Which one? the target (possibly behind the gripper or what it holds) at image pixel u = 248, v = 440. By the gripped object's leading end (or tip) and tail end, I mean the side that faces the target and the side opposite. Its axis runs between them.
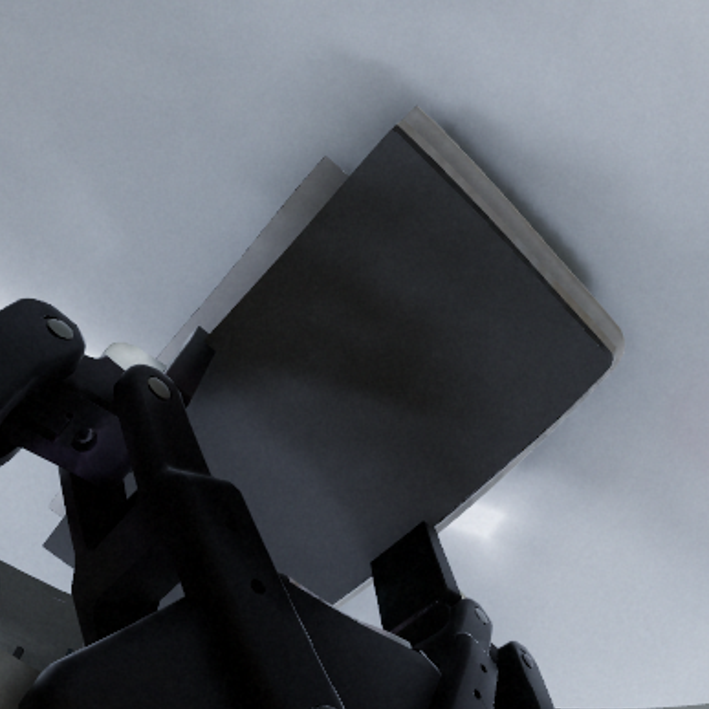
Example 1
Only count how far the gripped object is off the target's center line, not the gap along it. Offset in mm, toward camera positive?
10.6 mm

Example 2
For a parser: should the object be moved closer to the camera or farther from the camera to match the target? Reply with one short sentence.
It should be moved farther from the camera.

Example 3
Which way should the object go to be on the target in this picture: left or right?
left
